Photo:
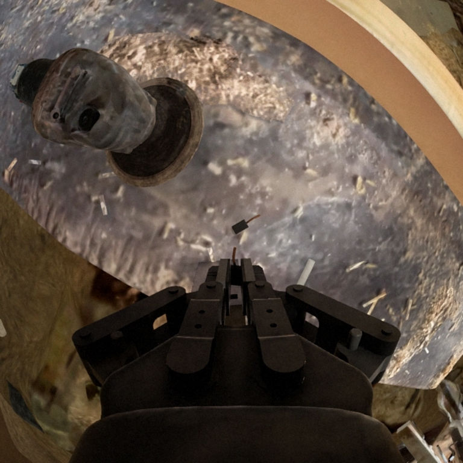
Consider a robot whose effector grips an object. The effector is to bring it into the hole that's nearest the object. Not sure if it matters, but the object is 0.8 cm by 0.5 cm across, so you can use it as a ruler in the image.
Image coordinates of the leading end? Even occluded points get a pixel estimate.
[235, 283]

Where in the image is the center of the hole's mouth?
[230, 296]

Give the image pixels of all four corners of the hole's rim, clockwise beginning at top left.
[224, 295], [237, 293], [238, 298], [224, 299]

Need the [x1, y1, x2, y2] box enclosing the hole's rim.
[224, 293, 238, 299]

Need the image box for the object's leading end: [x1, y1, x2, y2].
[229, 280, 241, 286]

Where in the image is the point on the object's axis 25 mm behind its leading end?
[235, 252]

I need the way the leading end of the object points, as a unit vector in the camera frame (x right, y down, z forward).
[0.02, 0.91, 0.41]

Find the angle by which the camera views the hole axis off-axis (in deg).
59°

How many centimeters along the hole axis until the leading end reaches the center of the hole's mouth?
1.08 cm

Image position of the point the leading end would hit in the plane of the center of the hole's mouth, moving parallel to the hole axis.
[236, 296]

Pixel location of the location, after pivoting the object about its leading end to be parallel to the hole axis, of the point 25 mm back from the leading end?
[232, 250]

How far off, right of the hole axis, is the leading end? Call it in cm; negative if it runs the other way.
0.43

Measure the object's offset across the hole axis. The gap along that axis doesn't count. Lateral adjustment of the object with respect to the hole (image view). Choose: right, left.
Left

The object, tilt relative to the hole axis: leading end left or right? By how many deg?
Left, 3°

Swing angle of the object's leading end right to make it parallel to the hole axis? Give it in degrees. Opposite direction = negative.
3

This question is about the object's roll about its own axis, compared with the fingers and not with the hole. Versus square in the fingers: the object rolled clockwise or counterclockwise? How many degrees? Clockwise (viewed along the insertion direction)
Unclear from this view: somewhere between 19° clockwise and 23° counterclockwise. A closer look or another angle would help.

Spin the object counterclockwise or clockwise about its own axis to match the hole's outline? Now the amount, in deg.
Hard to tell from this view: somewhere between 9° counterclockwise and 50° counterclockwise. A closer look or another angle would help.

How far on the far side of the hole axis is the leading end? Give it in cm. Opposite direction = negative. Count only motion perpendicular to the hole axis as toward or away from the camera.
-0.02

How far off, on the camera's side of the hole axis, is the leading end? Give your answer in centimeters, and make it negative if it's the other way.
0.02

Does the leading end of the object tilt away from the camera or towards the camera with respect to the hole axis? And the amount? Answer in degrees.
Away, 8°
